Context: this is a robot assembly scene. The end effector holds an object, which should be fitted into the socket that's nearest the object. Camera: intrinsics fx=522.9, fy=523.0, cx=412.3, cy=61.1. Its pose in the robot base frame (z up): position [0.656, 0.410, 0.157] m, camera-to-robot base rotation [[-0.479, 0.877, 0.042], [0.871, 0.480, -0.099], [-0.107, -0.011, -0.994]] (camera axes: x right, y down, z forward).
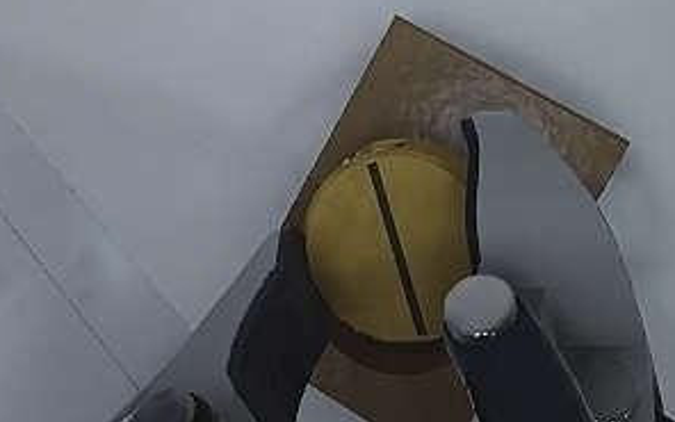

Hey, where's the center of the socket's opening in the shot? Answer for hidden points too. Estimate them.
x=397, y=282
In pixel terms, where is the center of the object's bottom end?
x=407, y=221
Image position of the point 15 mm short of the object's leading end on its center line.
x=397, y=247
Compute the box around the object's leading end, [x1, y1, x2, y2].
[323, 136, 495, 306]
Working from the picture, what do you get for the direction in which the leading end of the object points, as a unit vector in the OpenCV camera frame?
[0.12, -0.04, 0.99]
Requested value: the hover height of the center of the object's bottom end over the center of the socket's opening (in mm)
9 mm
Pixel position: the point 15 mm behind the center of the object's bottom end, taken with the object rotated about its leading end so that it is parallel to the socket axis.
x=398, y=243
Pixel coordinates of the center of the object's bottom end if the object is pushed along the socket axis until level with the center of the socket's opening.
x=411, y=211
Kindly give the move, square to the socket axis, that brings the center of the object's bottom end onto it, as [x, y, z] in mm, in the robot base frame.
[17.1, 5.5, 0.0]
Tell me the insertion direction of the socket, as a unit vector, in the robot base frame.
[0.00, 0.00, -1.00]
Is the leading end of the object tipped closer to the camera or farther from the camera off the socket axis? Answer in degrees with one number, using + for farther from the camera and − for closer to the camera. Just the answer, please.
-3
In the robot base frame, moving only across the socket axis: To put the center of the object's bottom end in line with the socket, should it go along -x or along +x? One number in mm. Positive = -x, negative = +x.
-17
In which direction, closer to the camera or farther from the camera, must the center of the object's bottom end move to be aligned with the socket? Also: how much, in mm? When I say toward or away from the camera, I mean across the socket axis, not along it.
Farther, 18 mm
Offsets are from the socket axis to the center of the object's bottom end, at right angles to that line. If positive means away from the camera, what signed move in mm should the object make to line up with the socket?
+18 mm
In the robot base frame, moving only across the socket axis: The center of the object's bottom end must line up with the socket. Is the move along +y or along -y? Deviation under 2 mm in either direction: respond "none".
+y
